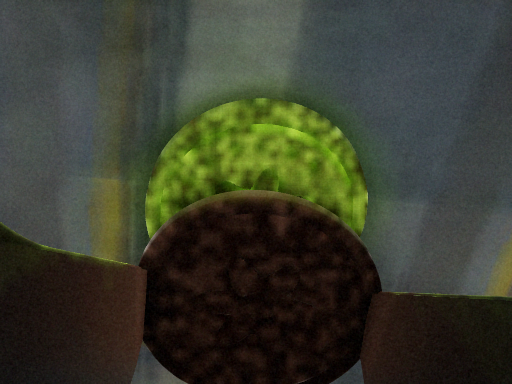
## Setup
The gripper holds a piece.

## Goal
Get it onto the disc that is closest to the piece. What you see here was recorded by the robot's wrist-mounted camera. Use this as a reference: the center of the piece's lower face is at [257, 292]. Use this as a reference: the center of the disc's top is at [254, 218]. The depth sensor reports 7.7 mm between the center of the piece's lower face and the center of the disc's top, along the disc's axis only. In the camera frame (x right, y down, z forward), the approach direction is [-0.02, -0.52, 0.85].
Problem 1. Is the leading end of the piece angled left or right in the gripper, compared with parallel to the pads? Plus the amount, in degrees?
1.0 deg left

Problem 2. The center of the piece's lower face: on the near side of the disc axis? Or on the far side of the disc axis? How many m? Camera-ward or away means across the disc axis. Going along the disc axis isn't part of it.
0.0125 m to the far side

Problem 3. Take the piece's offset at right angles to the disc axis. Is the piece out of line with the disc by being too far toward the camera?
No

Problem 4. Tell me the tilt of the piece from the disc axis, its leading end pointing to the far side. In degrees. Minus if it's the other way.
+11.7

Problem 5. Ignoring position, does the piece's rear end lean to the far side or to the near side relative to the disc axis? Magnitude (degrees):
11.7 deg to the near side

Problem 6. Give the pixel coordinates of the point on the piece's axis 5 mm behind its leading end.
[258, 305]

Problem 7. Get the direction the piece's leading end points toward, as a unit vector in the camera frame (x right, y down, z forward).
[-0.02, -0.34, 0.94]

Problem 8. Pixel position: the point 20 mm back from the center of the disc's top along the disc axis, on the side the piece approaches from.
[257, 284]

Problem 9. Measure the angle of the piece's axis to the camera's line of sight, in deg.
29.5

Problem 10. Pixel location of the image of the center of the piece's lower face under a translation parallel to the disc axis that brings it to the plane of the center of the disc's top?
[256, 267]
